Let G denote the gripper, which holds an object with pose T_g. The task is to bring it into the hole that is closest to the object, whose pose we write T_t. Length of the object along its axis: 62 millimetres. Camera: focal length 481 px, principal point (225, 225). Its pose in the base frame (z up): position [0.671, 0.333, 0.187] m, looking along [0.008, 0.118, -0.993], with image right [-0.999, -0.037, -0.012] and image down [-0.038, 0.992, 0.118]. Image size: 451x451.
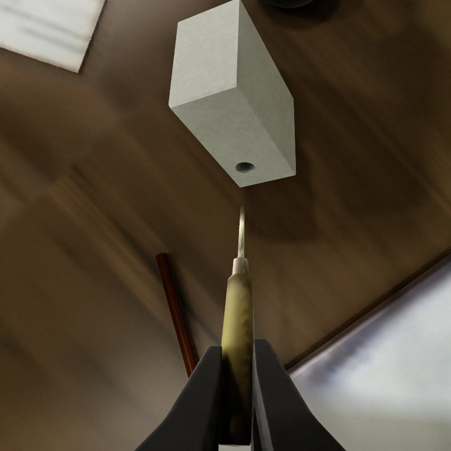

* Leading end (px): (242, 205)
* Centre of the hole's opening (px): (245, 167)
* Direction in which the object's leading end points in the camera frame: [0.04, -0.90, 0.43]
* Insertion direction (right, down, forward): [0.04, -0.89, 0.45]
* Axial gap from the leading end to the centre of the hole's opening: 9 mm
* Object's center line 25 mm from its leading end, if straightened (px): (240, 289)
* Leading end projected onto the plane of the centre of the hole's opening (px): (243, 178)

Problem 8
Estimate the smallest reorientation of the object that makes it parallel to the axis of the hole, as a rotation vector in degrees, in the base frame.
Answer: [1, 0, 0]

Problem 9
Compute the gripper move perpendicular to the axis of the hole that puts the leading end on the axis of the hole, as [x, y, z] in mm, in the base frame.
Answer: [-0.3, -3.1, 4.6]

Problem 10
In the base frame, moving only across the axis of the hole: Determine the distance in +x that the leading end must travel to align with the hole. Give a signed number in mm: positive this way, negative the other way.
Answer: 0

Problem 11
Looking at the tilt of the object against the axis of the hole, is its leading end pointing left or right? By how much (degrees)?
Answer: 0°

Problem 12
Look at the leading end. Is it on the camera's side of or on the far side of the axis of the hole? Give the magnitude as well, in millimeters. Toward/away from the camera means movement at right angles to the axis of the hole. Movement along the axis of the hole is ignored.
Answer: 6 mm to the far side

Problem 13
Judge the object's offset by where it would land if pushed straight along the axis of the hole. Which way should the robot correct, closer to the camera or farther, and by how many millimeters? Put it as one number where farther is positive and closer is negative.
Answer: -6 mm
